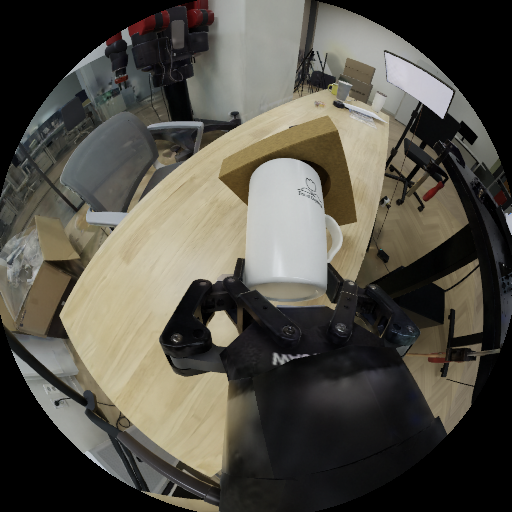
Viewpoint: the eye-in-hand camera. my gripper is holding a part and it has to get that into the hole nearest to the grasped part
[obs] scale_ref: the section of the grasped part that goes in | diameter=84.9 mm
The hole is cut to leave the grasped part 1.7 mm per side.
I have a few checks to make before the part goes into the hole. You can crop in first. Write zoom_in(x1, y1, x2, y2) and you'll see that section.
zoom_in(150, 70, 370, 290)
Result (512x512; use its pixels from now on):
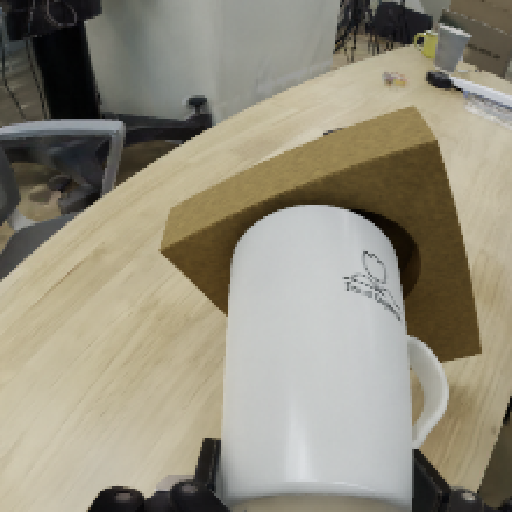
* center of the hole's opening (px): [340, 272]
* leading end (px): [314, 272]
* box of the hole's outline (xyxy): [258, 208, 421, 322]
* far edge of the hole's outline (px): [344, 322]
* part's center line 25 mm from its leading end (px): [316, 306]
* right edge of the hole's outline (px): [421, 268]
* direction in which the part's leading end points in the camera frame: [0.08, -0.89, 0.45]
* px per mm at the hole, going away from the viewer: 1.3
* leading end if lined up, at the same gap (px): [342, 282]
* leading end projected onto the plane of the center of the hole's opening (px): [313, 262]
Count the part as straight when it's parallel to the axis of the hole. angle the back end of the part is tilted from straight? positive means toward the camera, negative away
+4°
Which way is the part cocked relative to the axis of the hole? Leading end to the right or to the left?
right
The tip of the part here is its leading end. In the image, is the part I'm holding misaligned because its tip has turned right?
Yes
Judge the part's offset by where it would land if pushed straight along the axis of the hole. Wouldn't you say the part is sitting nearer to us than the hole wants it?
Yes
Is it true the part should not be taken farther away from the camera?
No
